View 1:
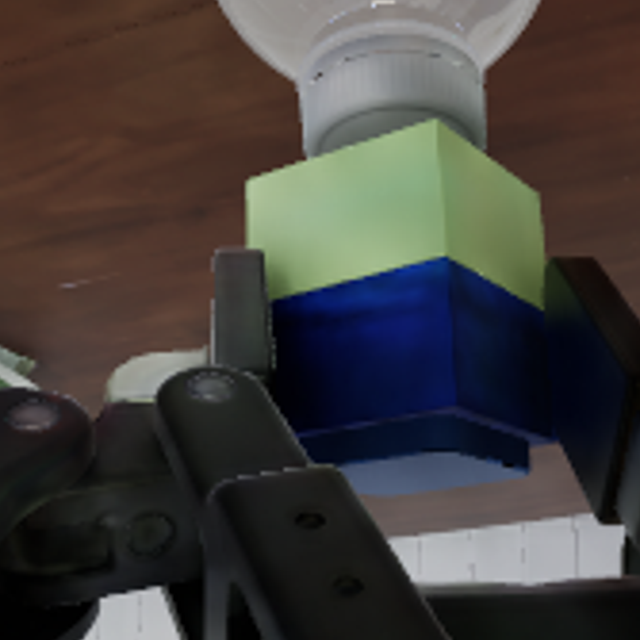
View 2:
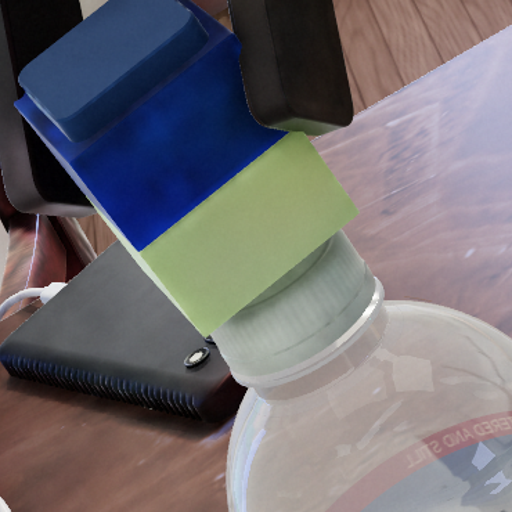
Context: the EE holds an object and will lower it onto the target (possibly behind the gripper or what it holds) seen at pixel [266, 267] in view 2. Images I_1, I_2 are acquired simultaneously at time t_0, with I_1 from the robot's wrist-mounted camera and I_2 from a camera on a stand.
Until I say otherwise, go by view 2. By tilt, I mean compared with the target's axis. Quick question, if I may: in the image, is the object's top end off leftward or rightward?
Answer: It is off 3° leftward.

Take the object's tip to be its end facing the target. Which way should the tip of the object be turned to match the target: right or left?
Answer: Left

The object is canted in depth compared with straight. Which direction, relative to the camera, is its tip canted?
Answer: Away from the camera
